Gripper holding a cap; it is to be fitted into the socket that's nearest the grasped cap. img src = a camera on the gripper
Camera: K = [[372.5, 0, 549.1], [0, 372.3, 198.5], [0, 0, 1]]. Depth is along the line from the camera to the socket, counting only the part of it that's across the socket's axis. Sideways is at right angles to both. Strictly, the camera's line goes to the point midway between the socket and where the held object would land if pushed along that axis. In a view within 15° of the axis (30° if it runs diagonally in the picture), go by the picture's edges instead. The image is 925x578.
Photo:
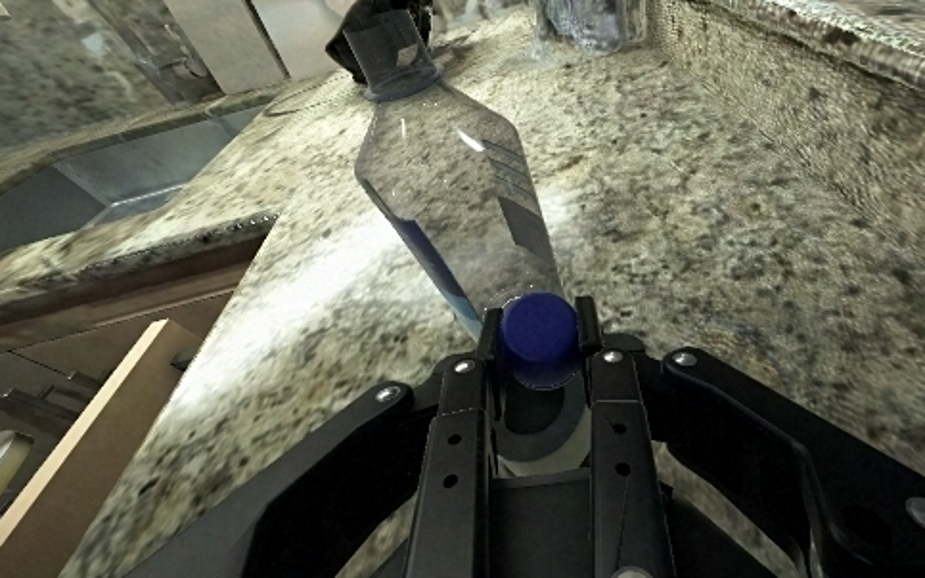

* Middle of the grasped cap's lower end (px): (544,350)
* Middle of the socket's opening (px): (529,395)
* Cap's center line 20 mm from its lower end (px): (542,326)
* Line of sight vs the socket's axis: 26°
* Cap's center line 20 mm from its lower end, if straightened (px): (532,322)
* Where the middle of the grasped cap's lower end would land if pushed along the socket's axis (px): (562,389)
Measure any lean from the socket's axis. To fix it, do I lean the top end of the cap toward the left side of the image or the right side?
Left side
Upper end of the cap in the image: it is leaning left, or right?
right
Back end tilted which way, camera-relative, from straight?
Toward the camera.
